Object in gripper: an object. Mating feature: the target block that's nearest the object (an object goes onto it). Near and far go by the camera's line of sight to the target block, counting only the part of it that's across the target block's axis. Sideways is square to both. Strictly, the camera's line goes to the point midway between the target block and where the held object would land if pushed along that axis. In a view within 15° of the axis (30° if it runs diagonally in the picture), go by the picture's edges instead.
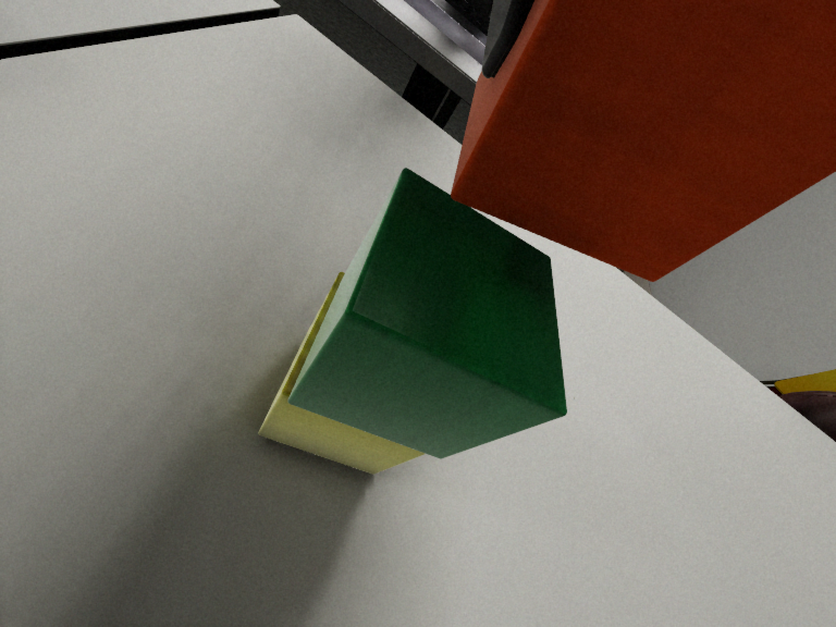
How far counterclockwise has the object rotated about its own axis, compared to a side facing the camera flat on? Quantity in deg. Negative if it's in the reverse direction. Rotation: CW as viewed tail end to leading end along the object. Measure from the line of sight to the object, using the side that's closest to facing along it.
23

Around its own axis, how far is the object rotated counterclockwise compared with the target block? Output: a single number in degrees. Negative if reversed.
1

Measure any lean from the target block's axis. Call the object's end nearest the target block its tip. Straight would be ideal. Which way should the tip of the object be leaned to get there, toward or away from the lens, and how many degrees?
Toward the lens, 11°

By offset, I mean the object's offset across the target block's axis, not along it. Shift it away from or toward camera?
Toward
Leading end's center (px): (555, 173)
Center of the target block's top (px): (478, 276)
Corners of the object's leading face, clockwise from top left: (475, 83), (626, 155), (653, 285), (448, 200)
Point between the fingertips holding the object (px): (629, 123)
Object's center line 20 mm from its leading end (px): (618, 93)
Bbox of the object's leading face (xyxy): [448, 83, 653, 285]
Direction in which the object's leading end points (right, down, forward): [-0.30, 0.46, 0.83]
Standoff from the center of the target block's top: 17.9 mm
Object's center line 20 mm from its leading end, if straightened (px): (628, 97)
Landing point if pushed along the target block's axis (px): (507, 222)
